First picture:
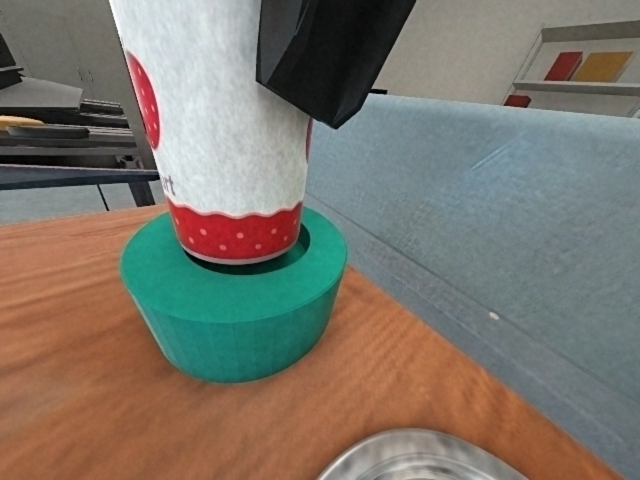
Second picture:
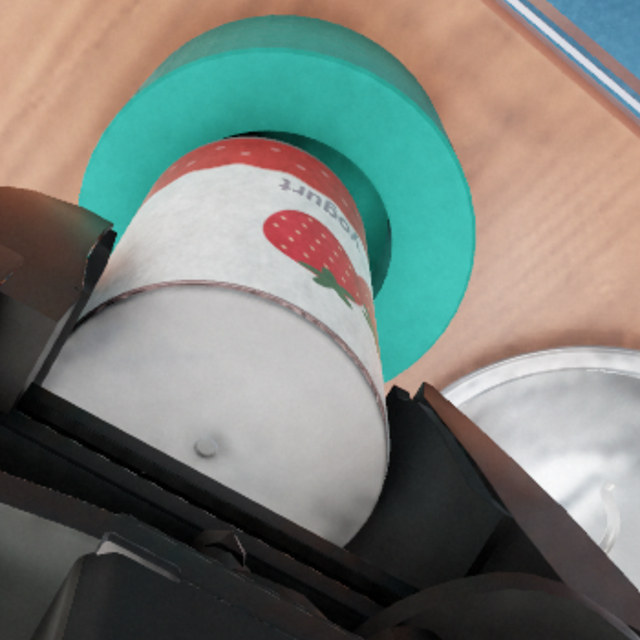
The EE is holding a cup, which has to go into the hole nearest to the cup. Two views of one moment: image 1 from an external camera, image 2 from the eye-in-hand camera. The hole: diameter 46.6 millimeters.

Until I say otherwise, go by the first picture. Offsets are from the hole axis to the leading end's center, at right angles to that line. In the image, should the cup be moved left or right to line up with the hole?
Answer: Right

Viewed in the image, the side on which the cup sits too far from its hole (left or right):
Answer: Left

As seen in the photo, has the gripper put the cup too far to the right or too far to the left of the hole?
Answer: It has put it too far to the left.

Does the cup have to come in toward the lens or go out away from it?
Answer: in

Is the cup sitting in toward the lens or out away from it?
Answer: out

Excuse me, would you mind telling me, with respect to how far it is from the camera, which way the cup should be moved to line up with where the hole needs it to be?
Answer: Nearer the camera
